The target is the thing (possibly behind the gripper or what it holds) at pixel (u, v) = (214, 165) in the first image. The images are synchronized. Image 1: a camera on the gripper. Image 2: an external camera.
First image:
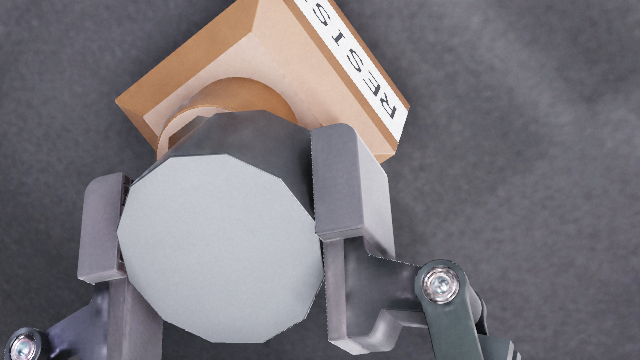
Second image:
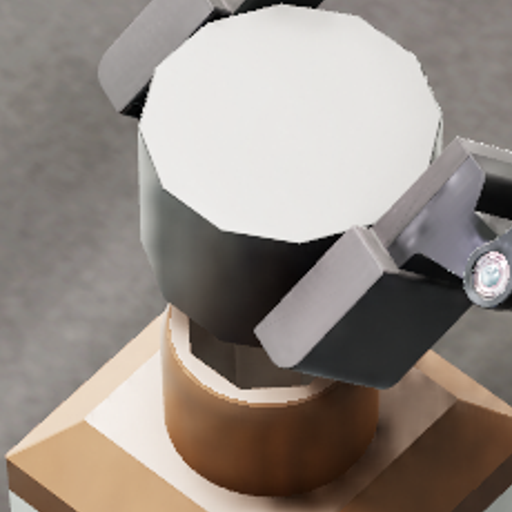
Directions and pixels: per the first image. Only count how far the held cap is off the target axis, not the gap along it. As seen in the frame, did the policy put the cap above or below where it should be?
Below
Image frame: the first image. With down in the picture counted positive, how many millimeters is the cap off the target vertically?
4.2 mm
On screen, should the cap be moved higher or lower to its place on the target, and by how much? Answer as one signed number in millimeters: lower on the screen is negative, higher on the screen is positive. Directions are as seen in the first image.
+4.2 mm
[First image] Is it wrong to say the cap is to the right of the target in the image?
No
